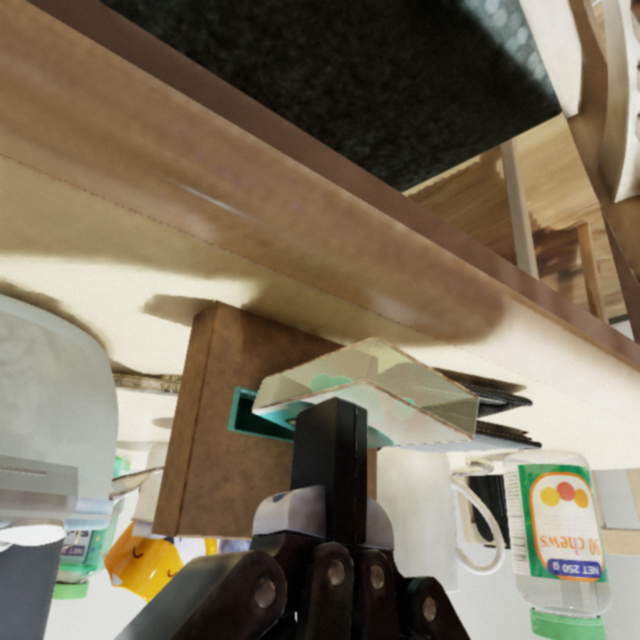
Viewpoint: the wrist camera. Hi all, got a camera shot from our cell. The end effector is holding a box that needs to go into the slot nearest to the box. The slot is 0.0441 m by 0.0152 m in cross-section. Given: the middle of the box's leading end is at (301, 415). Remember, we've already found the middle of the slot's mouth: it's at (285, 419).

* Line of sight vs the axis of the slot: 34.8°
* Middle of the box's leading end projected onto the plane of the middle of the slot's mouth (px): (293, 416)
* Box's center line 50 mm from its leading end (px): (382, 397)
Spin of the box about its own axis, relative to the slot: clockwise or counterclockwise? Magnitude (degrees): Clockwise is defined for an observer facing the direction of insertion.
Clockwise, 11.9°
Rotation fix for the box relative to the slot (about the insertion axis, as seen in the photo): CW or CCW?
CCW
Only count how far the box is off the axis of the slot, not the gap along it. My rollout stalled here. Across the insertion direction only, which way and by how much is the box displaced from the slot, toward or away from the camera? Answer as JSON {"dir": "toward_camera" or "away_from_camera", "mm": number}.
{"dir": "away_from_camera", "mm": 4.6}
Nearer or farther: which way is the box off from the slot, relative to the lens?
Farther
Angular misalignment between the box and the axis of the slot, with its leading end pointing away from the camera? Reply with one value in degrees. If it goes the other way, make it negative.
5.7
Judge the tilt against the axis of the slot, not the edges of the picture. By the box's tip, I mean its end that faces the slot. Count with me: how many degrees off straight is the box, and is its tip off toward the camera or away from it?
5.7 degrees, away from the camera.
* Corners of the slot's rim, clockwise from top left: (239, 389), (328, 411), (326, 446), (233, 429)
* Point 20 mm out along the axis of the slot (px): (315, 412)
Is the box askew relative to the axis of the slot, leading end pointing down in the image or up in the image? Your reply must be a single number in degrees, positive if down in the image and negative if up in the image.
-0.4
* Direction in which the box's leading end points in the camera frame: [-0.54, 0.28, 0.79]
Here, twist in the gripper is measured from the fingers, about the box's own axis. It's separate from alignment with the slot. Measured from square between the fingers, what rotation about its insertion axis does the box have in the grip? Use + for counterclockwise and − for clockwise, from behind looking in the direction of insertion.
-6.5°
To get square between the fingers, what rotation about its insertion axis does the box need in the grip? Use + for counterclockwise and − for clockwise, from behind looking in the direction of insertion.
6.5°
